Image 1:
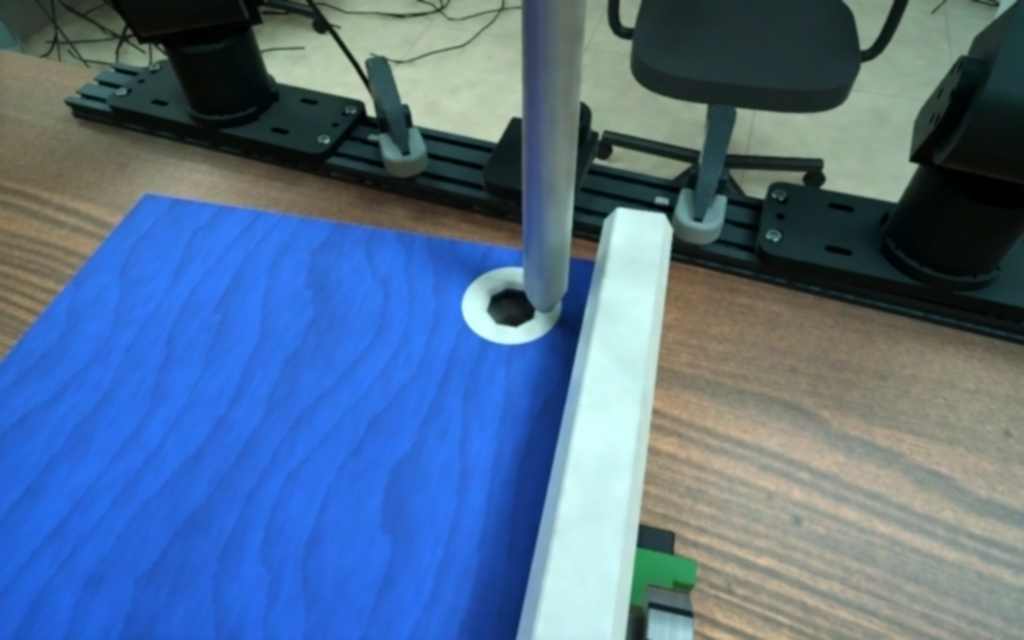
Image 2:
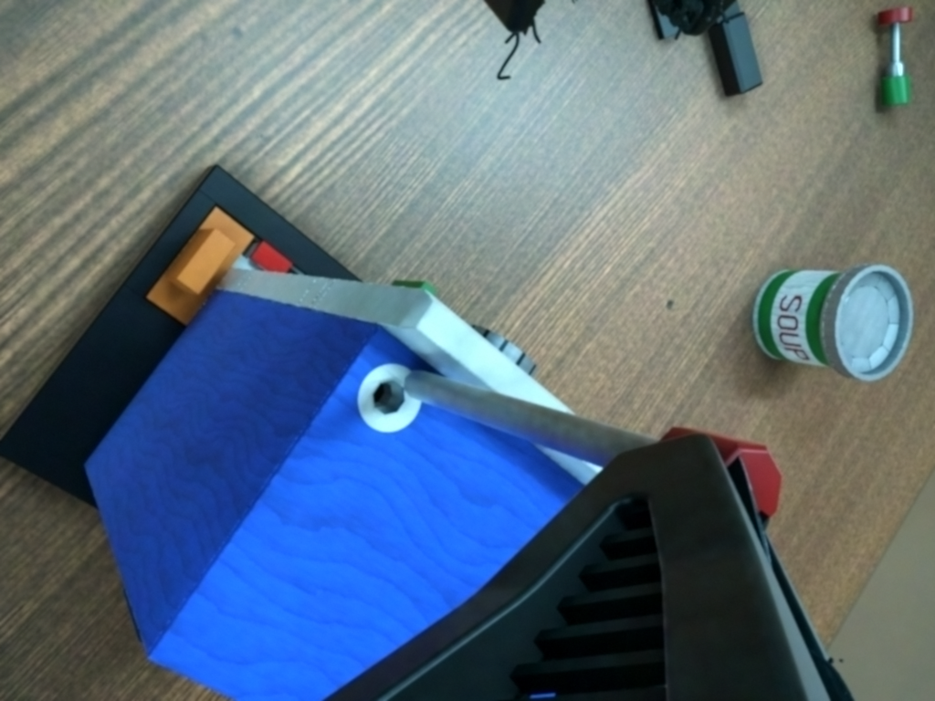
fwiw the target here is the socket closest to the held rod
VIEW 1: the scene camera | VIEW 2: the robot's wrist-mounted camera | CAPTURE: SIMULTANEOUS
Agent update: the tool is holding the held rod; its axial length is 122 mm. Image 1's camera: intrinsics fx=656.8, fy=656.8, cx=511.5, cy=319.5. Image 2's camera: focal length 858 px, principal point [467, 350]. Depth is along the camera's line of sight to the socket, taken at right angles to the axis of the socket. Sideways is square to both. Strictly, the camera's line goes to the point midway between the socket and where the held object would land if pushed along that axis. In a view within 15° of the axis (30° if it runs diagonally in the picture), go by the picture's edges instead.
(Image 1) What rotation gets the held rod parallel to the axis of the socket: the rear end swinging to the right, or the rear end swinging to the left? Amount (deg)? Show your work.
Leading end at [544, 307]
50 mm back along its center line: [553, 28]
If it were straight, that would be at [551, 36]
The difference has a component of 2.2 px to the right
At about 8.49 px/mm, that's 2.2 / 8.49 = 0.3 mm
Its rear end leans asin(0.3 / 50) = 0° that way
Answer: 0°
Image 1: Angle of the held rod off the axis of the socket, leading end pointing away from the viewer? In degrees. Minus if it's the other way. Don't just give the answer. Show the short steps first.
If it were straight, the held rod would be seen about 39° from end-on
It's seen about 42° from end-on
Its rear end leans 42 - 39 = 3° away from the viewer, so its leading end points toward the viewer
Answer: -3
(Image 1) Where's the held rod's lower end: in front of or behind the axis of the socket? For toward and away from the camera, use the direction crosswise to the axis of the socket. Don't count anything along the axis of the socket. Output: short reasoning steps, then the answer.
Image 1: leading end at [544, 307], socket at [511, 303]
Image 2: leading end at [409, 381], socket at [390, 398]
Let g be the gap along the axis, d the offset away from image 1's camera, and s the offset to the right in image 1
s ≈ 5.8 mm
In image 1 it looks -0.8 mm out along the axis: 0.64 g + 0.77 d - 0.03 s = -0.8
In image 2 it looks 3.0 mm out along the axis: 0.42 g - 0.91 d + 0.01 s = 3.0
Solving: g = 1.9 mm, d = -2.4 mm
Answer: In front
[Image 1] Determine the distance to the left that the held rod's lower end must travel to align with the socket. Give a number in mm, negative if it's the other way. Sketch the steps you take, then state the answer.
Leading end at [544, 307], socket at [511, 303]
Gap along the axis ≈ 1.9 mm
Pushed straight in, it lands at [544, 314]
Its miss has a component of 32.4 px to the right
Scale that way ≈ 5.55 px/mm
Offset = 32.4 / 5.55 = 5.8 mm
Answer: 5.8
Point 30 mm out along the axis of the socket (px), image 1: [507, 172]
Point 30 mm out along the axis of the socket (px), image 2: [440, 418]
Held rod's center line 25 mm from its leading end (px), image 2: [449, 394]
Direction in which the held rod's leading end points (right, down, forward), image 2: [-0.44, -0.09, 0.89]
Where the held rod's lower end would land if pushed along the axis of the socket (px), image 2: [406, 380]
